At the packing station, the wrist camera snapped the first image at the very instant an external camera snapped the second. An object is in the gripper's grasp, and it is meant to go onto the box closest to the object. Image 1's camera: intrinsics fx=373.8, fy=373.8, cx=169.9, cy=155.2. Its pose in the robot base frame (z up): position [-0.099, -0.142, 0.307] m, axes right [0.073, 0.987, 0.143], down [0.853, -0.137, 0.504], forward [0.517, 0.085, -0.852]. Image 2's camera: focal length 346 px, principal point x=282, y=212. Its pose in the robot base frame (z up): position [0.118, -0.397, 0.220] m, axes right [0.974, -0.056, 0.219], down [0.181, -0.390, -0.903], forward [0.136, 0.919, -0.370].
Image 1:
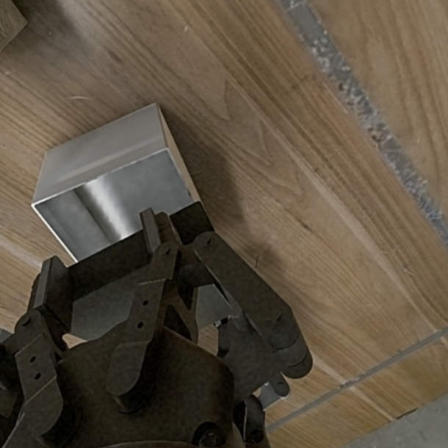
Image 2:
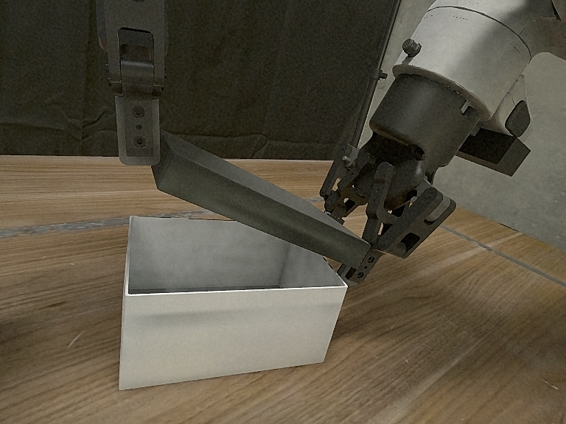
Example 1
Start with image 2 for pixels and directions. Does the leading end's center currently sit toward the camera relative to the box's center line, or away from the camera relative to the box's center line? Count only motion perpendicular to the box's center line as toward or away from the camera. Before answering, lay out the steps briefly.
Image 2: leading end at x=248, y=208, box at x=233, y=249
Image 1: leading end at x=158, y=283, box at x=143, y=247
Let g be the gap along the axis, d the offset away from image 2's camera, and s the offset to the right in image 2
s ≈ 5.5 mm
In image 2 it looks 34.0 mm out along the axis: 0.87 g + 0.49 d - 0.01 s = 34.0
In image 1 it looks 8.3 mm across the axis (right is positive): 1.0 d = 8.3
Solving: g = 34.5 mm, d = 8.3 mm
=> Away
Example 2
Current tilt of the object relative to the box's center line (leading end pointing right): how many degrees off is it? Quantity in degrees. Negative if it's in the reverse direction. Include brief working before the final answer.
Leading end at x=248, y=208
20 mm back along its center line: x=260, y=186
If it were straight, that would be at x=253, y=185
The difference has a component of 7.1 px right
At about 1.28 px/mm, that's 7.1 / 1.28 = 5.5 mm
Its back end leans asin(5.5 / 20) = 16° that way, so its leading end points left
=> -16
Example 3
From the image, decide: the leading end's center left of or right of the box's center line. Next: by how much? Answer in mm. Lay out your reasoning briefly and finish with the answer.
Leading end at x=248, y=208, box at x=233, y=249
Gap along the axis ≈ 34.4 mm
Pushed straight on, it lands at x=241, y=245
Its miss has a component of 6.7 px right
Scale that way ≈ 1.22 px/mm
Offset = 6.7 / 1.22 = 5.5 mm
=> Right, 5.5 mm
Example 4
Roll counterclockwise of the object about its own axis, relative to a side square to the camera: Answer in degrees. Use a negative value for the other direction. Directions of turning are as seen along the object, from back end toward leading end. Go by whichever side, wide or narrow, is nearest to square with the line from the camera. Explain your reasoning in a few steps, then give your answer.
Across its leading end, its midline runs from x=150, y=166 to x=322, y=240
Square to the camera, that would run from x=157, y=160 to x=336, y=254
So it's rolled about 25° counterclockwise
=> 25
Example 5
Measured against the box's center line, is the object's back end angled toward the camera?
No
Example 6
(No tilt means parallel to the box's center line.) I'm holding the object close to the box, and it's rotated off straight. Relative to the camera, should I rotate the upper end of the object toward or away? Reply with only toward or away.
toward
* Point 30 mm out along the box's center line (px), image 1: x=146, y=275
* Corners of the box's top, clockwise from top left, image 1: x=29, y=204, x=169, y=145, x=232, y=280, x=123, y=322
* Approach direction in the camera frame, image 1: [-0.14, -0.50, 0.85]
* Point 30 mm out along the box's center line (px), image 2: x=240, y=216
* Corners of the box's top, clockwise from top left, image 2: x=129, y=215, x=295, y=222, x=349, y=287, x=124, y=296
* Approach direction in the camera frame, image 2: [-0.22, 0.90, 0.37]
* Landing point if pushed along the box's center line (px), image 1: x=153, y=250
